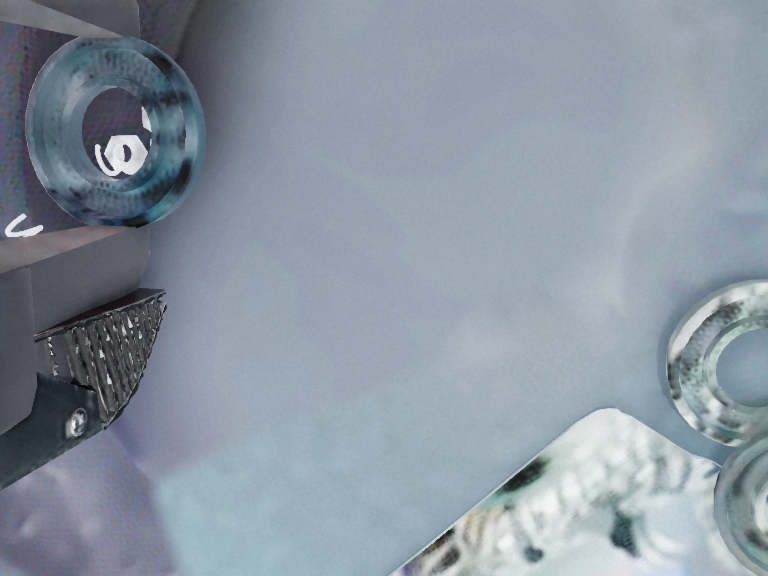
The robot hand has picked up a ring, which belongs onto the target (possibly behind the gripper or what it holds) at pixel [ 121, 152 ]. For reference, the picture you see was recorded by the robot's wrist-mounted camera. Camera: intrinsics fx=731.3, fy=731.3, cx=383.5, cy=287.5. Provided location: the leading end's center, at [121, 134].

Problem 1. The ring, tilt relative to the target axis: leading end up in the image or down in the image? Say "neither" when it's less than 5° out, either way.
neither
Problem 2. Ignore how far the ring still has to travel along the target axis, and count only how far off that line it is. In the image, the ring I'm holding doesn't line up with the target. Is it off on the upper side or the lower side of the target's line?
upper
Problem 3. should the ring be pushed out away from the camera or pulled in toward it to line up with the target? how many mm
pushed out away from the camera, 2 mm
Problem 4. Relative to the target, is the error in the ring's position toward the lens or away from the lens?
Toward the lens
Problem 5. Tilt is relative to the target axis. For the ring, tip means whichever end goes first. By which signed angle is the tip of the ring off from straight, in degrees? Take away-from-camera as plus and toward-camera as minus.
-9°
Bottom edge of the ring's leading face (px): [125, 227]
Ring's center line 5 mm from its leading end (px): [109, 133]
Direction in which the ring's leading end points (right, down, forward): [0.24, -0.17, 0.96]
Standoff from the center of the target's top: 5 mm
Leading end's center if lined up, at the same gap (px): [113, 152]
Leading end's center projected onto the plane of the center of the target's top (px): [129, 134]
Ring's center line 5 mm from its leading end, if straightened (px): [112, 133]
